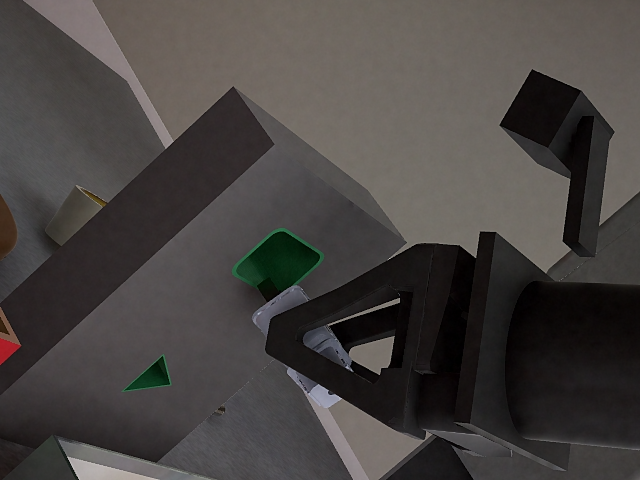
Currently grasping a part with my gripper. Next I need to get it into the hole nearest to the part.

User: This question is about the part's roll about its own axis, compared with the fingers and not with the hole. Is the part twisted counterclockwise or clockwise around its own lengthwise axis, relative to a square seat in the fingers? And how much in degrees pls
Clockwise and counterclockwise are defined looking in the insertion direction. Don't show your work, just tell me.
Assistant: clockwise, 11.7°
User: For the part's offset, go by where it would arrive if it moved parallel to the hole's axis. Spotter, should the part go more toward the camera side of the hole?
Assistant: Yes
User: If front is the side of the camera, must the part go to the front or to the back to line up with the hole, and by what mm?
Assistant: To the front, 4.3 mm.
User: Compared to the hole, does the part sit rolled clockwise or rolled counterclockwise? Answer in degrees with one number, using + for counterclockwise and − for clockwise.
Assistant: -11.5
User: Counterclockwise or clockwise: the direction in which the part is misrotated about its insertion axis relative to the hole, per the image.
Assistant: clockwise
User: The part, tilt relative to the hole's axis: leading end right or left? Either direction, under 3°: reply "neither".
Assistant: neither
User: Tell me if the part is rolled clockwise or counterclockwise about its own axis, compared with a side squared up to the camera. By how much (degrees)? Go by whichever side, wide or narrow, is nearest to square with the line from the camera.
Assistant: counterclockwise, 3.9°
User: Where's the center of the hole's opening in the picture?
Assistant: [278, 264]
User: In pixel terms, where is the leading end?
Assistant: [268, 288]
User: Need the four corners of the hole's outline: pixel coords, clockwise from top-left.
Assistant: [231, 271], [279, 228], [324, 257], [278, 297]
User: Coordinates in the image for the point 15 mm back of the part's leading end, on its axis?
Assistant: [286, 314]
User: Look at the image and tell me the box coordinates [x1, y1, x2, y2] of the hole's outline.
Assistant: [231, 228, 324, 297]
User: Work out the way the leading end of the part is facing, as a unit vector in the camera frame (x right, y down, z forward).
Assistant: [-0.49, -0.69, 0.54]
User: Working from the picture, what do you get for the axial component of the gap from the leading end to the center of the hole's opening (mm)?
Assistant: 4.2 mm
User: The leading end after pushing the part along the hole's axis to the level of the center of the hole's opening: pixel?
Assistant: [264, 280]
